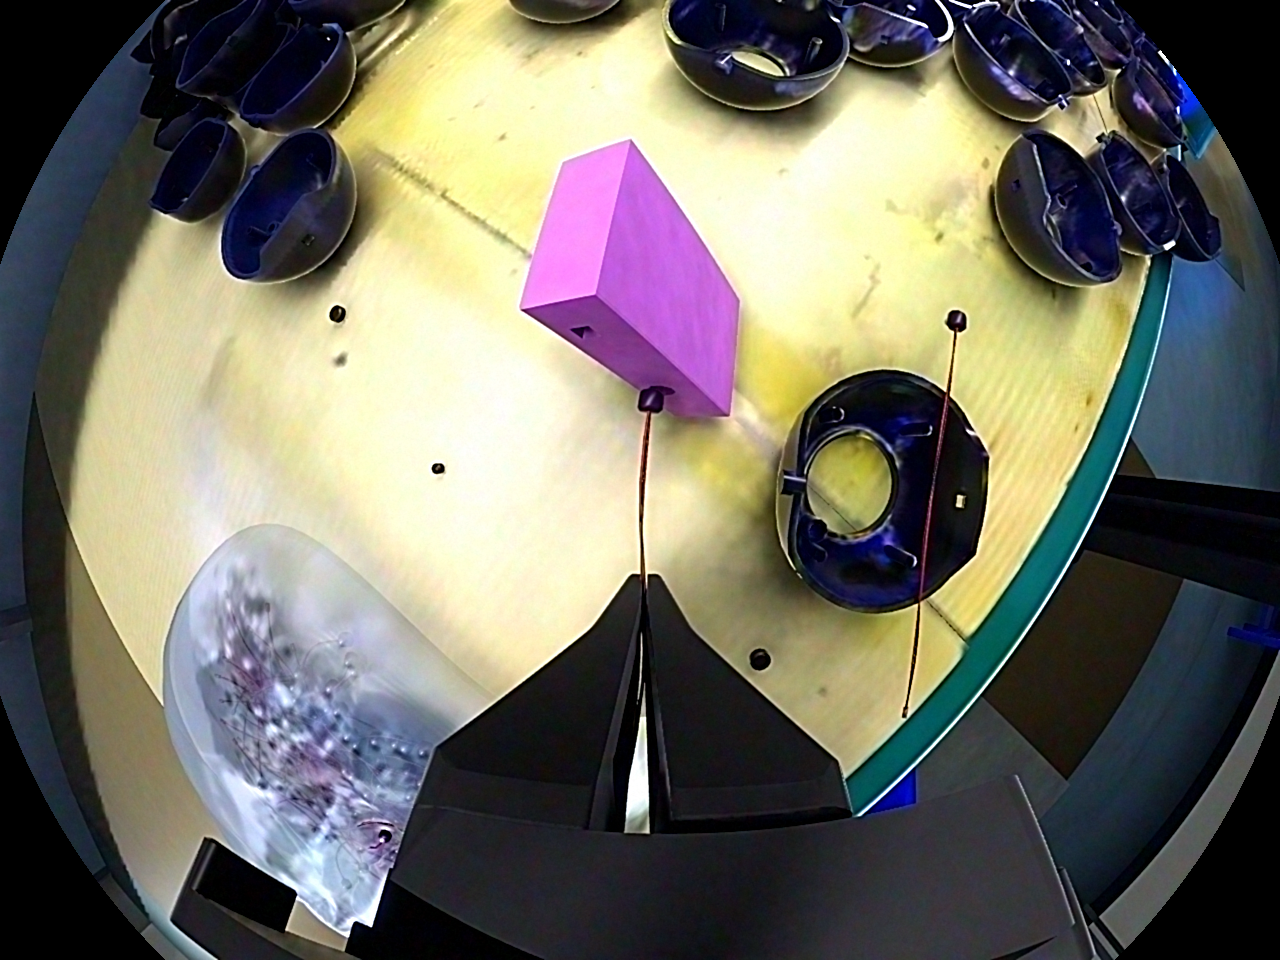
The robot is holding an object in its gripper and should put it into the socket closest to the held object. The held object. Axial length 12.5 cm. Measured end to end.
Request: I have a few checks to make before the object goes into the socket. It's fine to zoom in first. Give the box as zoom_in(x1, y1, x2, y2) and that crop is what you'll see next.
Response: zoom_in(570, 340, 730, 500)
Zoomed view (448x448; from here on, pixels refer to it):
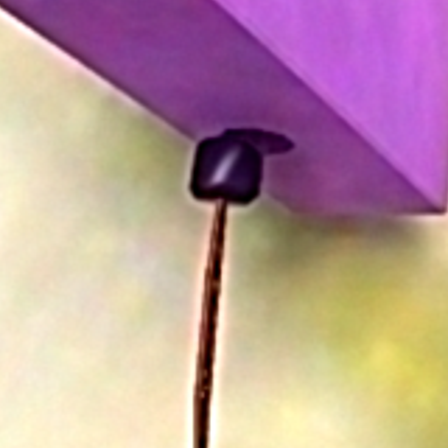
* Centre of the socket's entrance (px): (259, 142)
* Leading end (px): (227, 144)
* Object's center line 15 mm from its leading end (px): (213, 312)
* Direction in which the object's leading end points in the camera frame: [0.08, -0.99, 0.13]
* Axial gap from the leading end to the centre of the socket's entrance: 1.7 mm
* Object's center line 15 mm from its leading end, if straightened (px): (203, 312)
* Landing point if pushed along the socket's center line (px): (229, 126)

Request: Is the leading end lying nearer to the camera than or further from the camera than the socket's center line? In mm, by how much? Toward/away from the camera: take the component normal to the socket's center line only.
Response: 3.4 mm nearer

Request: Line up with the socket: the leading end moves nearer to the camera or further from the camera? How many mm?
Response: 3.4 mm further

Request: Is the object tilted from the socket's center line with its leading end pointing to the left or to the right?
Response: Left

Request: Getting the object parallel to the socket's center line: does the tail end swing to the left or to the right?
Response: Left
